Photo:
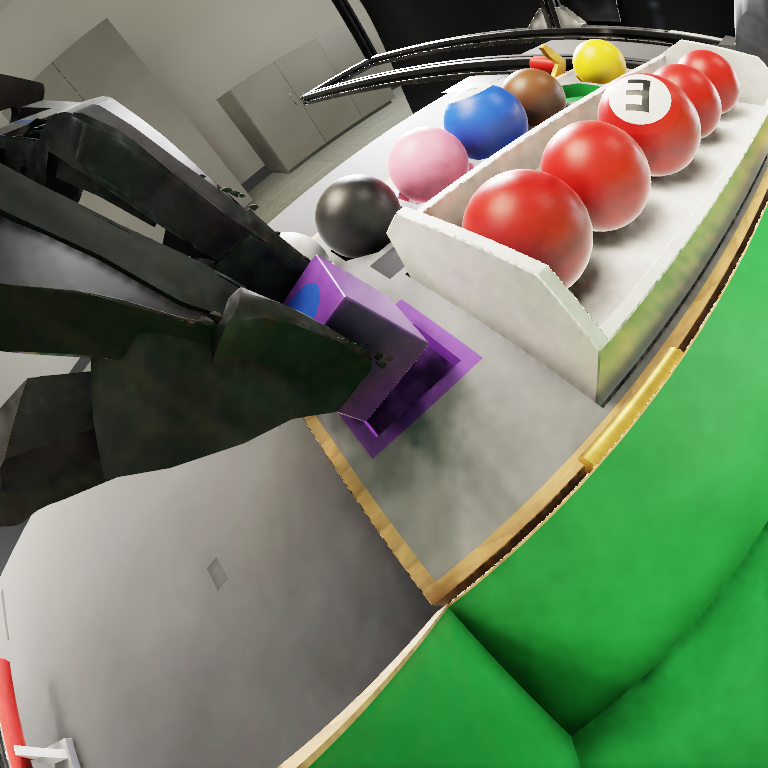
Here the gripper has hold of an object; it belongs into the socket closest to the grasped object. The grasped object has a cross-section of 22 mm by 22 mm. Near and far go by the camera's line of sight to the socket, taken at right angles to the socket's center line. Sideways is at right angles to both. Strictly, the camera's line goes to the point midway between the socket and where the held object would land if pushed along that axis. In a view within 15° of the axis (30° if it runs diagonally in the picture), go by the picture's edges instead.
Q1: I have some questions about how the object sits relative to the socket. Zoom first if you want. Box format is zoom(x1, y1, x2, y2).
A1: zoom(240, 230, 520, 510)
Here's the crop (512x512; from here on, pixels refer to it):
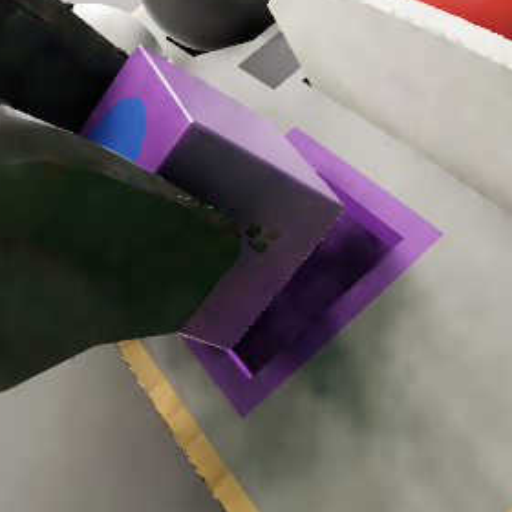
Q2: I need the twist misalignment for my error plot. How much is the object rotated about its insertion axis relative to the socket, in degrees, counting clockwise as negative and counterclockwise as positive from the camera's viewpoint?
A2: -7.3°
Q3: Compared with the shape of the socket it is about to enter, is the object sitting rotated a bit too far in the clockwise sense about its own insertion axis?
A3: Yes
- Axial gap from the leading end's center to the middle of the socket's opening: 6 mm
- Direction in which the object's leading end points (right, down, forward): [0.71, 0.30, 0.63]
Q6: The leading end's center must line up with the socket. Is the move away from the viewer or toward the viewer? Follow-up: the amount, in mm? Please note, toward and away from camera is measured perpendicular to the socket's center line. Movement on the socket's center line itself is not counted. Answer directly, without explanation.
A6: 0 mm
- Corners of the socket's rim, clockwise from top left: (159, 264), (291, 150), (404, 241), (247, 380)
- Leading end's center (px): (253, 231)
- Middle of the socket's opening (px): (271, 253)
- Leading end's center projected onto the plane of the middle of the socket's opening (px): (272, 255)
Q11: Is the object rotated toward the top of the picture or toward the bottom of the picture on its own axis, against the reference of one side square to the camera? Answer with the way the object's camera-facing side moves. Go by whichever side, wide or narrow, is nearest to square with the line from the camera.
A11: Down
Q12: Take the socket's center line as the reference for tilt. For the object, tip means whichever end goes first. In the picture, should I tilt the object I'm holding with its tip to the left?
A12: Yes
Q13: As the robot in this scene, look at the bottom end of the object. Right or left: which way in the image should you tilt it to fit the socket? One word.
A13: left
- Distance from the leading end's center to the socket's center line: 0 mm
